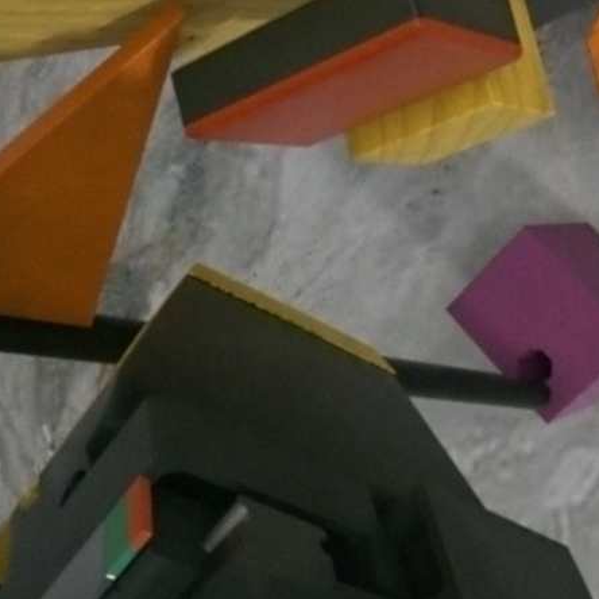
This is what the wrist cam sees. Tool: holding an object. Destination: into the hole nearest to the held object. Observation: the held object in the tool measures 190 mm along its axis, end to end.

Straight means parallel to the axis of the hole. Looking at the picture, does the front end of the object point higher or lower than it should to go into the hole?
lower
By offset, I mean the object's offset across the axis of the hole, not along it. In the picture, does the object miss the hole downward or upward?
It misses downward in the picture.
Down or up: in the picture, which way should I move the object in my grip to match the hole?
up
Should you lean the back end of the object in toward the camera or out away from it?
toward
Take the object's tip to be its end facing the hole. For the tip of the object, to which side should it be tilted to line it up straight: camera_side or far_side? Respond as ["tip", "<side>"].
["tip", "far_side"]
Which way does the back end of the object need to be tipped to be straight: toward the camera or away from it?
The back end needs to be tipped toward the camera.
